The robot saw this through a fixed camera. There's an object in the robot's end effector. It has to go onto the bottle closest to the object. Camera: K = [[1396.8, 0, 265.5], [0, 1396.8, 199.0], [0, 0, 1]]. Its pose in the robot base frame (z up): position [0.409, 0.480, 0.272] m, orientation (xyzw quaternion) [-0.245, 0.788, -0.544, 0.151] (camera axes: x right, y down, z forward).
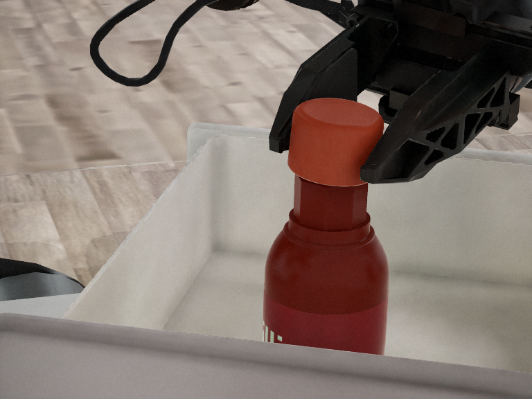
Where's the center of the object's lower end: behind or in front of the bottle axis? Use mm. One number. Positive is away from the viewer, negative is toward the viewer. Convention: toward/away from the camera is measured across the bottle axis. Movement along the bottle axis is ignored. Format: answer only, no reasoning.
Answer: -2.5
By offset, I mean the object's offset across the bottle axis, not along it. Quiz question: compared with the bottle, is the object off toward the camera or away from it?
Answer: Toward it
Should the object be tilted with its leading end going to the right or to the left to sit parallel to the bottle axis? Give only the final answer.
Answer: right
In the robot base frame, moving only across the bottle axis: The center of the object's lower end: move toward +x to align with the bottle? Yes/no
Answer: yes
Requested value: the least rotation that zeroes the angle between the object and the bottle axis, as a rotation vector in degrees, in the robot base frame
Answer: [0, 5, 0]
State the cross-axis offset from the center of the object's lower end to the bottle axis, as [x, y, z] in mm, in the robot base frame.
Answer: [1.5, -2.0, 0.0]
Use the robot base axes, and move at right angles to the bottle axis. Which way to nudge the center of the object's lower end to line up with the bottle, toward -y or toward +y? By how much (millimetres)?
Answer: -y, 2.0 mm
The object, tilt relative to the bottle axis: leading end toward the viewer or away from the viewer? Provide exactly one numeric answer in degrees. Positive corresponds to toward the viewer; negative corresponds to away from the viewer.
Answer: -3
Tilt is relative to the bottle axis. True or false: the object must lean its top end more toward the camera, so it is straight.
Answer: False
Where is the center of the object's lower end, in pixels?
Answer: [332, 168]
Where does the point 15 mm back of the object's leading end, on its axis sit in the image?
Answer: [337, 126]
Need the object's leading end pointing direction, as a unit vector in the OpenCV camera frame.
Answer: [-0.10, 0.91, 0.41]
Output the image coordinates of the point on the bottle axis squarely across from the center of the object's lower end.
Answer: [331, 165]
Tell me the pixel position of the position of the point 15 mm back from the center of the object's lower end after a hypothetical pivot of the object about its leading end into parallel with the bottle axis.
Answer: [334, 125]
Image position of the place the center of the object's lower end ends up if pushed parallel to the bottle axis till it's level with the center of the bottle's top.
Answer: [331, 177]
